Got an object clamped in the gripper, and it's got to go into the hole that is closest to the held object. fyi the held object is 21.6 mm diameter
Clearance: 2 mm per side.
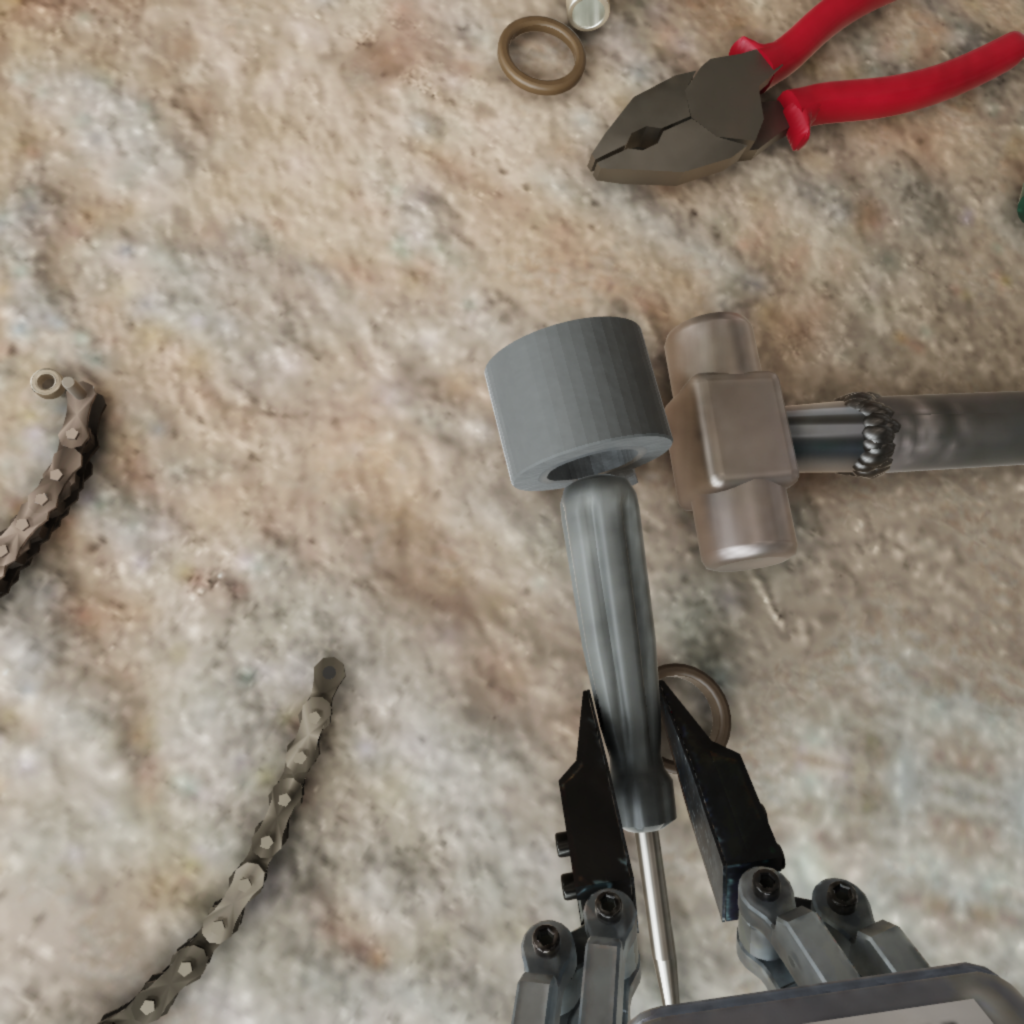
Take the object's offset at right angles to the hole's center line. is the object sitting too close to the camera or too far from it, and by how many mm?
too far from the camera, 4.7 mm
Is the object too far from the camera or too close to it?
Too far from the camera, by 4.7 mm.
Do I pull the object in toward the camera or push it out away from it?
Pull it in toward the camera, 4.7 mm.
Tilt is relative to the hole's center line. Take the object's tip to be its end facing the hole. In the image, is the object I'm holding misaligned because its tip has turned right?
Yes
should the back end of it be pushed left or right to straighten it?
right
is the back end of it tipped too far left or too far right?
left
